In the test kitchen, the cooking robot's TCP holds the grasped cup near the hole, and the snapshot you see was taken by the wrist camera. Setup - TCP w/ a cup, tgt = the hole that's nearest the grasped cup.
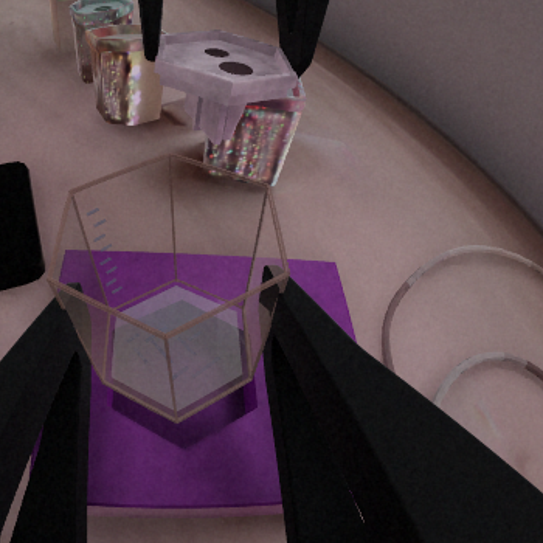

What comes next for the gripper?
Swing the cup's top 6 degrees to the right, pivoting on its leading end. Shift the cup 2 mm to the right and 3 mm nearer to the camera. Then push it straight in.
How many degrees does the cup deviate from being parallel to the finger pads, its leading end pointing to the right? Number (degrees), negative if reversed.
0
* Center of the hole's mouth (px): (182, 368)
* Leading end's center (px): (176, 345)
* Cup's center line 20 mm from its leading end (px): (173, 300)
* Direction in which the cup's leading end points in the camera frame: [0.00, 0.58, 0.81]
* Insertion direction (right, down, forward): [-0.10, 0.57, 0.81]
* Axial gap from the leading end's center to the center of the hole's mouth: 6 mm
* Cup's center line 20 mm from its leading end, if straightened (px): (182, 302)
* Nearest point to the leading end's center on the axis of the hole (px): (184, 357)
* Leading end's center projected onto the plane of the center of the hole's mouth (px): (175, 356)
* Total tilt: 6 degrees
